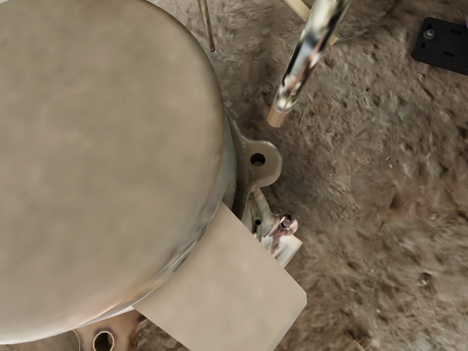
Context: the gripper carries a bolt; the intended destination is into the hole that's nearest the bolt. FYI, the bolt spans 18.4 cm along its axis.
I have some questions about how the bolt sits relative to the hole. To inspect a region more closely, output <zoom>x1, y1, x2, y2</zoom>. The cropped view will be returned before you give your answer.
<zoom>170, 30, 360, 220</zoom>
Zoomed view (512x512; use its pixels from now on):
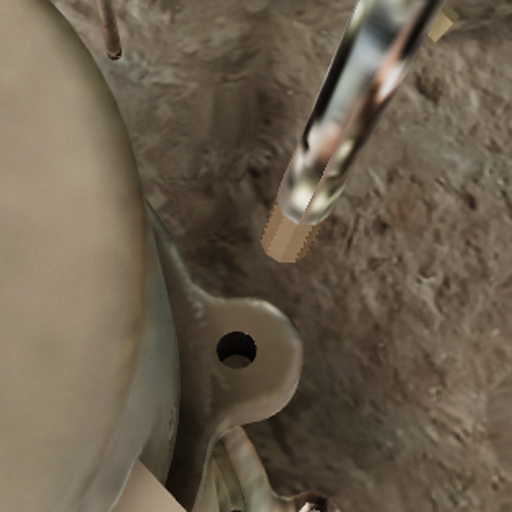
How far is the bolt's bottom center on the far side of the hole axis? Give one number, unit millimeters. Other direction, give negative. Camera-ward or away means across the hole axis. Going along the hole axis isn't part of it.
-1.0
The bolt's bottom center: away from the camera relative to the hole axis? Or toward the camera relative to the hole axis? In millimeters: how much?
1.0 mm toward
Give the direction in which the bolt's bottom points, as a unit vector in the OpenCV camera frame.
[-0.11, 0.33, 0.94]
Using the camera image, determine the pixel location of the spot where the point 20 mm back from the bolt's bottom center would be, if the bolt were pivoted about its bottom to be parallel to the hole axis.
(300, 119)
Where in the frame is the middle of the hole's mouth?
(236, 350)
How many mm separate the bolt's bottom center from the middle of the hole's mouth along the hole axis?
34.9 mm
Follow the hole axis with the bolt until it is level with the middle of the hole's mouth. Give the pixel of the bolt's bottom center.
(268, 358)
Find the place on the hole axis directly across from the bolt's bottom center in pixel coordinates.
(238, 232)
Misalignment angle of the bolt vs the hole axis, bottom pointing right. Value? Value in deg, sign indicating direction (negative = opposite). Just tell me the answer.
-10.3
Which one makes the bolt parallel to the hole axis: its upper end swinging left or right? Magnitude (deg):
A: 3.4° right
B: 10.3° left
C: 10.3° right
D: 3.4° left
B
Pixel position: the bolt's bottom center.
(283, 243)
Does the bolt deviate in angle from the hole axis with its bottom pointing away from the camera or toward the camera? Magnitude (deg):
3.1° toward
